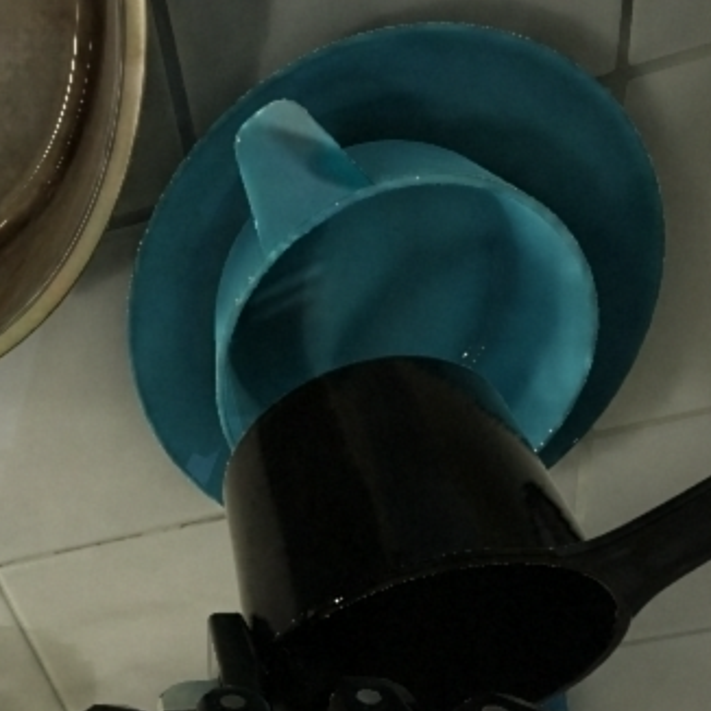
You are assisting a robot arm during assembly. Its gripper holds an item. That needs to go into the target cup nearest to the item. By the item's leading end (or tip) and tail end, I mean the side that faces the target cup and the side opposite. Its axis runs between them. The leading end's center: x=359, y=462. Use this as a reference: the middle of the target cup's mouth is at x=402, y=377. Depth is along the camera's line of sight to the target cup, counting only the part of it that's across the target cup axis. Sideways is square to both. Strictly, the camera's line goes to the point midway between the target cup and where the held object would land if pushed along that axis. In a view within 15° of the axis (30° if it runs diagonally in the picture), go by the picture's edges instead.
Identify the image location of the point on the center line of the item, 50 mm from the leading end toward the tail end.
x=418, y=628
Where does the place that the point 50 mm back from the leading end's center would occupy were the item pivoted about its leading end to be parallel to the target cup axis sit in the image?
x=406, y=595
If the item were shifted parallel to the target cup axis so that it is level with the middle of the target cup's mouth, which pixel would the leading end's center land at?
x=348, y=431
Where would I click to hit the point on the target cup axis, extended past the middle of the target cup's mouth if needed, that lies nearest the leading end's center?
x=416, y=407
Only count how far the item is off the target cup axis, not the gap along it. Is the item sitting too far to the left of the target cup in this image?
Yes
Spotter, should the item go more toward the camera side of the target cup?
Yes
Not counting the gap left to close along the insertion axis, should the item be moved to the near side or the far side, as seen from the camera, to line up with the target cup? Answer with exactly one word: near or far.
near
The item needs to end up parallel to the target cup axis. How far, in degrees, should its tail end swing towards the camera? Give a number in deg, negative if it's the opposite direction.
14
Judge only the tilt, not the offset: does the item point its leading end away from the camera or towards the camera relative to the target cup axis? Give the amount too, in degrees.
Towards, 14°
